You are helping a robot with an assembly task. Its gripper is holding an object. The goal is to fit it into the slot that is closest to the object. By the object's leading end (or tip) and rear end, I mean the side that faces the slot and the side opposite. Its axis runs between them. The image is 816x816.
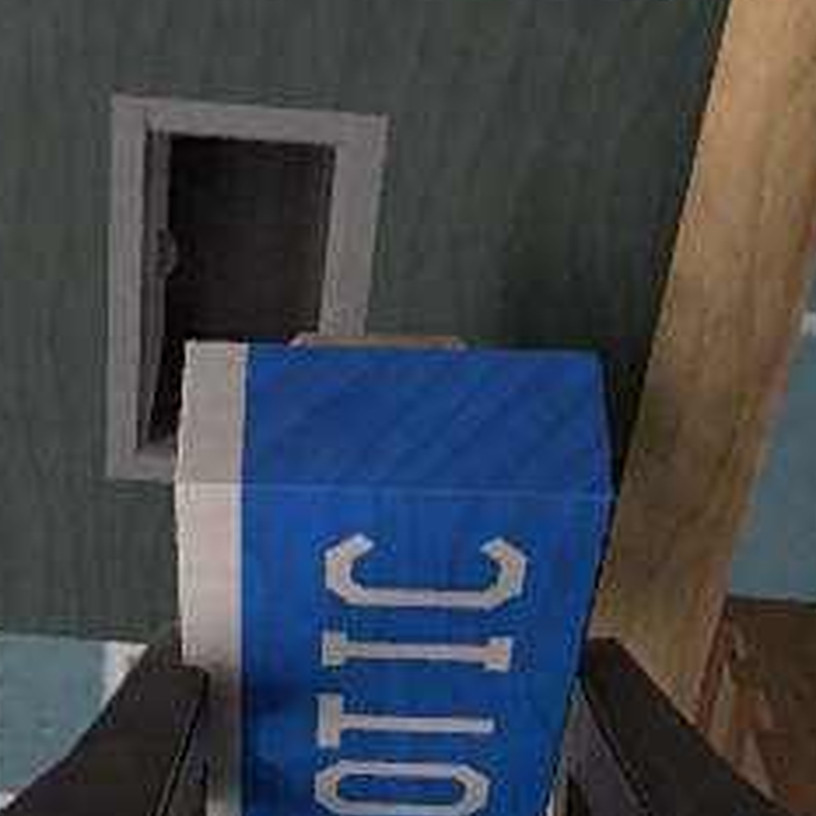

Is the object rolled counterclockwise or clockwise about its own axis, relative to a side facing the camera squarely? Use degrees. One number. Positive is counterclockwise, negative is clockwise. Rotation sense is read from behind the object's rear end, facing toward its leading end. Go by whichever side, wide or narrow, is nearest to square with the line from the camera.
-3
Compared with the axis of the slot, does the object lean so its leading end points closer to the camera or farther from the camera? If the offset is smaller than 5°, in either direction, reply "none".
Closer
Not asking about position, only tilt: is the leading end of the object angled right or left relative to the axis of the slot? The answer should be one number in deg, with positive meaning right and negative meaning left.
-2
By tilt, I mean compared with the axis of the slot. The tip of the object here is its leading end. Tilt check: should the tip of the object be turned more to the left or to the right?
right
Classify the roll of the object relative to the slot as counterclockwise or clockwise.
Counterclockwise
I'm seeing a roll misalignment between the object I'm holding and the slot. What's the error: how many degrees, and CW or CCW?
3° CCW
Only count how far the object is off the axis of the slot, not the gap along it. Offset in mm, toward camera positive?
-4.7 mm
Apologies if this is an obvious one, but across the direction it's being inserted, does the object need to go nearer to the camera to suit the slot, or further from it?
nearer
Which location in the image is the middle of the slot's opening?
(236, 309)
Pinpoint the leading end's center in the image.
(370, 462)
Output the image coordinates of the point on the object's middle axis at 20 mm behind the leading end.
(370, 617)
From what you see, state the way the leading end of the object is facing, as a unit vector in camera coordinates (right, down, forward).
[0.04, -0.76, 0.65]
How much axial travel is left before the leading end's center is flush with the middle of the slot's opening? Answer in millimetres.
19.3 mm
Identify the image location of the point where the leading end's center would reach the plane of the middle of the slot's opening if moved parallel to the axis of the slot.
(372, 352)
